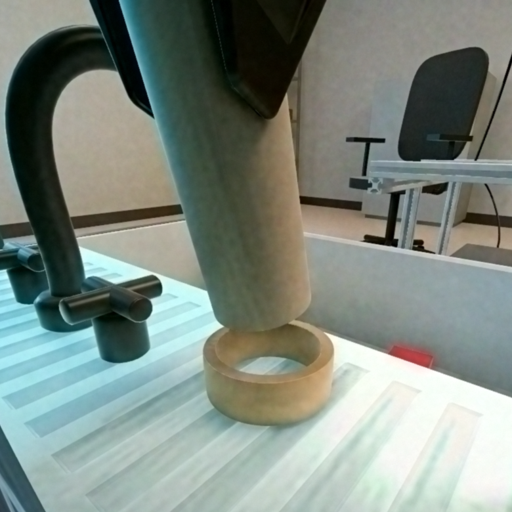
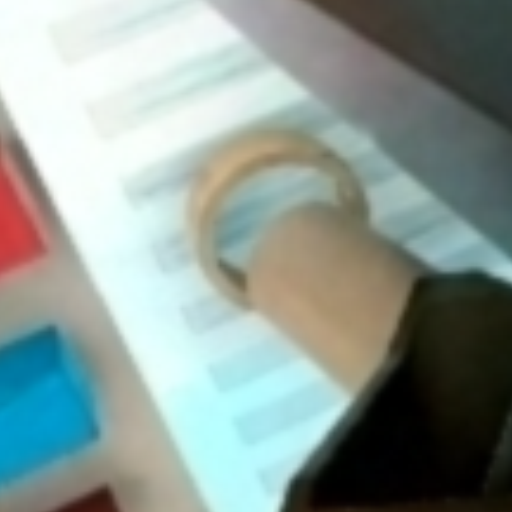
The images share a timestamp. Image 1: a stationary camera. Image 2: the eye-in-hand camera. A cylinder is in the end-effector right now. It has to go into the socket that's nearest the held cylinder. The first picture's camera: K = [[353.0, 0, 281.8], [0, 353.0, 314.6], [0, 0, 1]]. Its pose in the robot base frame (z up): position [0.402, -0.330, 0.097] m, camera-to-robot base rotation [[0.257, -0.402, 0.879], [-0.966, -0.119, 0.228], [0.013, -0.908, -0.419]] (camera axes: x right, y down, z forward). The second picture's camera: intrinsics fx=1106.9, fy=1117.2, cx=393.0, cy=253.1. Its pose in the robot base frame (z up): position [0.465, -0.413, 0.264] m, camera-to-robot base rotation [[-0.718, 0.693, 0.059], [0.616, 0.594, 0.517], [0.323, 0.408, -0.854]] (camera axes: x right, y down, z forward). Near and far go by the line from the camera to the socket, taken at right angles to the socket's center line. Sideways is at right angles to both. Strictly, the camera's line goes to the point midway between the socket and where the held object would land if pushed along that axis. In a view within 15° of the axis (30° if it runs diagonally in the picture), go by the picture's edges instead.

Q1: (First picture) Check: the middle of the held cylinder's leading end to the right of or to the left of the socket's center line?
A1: Left
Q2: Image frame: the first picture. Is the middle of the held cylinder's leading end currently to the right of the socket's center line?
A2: No
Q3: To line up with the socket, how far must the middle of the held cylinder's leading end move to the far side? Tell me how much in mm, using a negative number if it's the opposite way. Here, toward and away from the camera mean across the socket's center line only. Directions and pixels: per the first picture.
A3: -1
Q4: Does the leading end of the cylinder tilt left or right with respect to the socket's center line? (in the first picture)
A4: Right
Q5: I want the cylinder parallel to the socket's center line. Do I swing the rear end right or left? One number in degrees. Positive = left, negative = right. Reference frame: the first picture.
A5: -10
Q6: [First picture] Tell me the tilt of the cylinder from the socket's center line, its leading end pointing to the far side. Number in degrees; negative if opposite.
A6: 8
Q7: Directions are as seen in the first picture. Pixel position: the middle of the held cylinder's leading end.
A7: [262, 303]
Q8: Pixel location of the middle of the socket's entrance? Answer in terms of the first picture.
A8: [268, 344]
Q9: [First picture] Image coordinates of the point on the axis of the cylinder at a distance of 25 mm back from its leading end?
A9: [245, 221]
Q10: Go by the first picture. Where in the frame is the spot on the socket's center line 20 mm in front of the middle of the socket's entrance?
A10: [268, 283]
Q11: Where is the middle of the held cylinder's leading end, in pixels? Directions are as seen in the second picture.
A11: [307, 265]
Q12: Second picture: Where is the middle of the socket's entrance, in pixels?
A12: [286, 234]
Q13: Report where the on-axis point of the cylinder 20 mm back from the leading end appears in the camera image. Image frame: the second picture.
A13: [352, 300]
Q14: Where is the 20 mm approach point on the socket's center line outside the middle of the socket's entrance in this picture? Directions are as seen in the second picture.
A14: [308, 272]
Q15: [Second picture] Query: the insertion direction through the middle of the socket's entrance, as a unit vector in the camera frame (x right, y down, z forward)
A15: [-0.32, -0.41, 0.85]
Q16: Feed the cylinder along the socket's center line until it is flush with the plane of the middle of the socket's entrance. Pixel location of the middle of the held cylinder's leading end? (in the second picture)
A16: [291, 240]
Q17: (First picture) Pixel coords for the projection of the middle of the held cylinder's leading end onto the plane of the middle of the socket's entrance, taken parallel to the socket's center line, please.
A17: [263, 343]
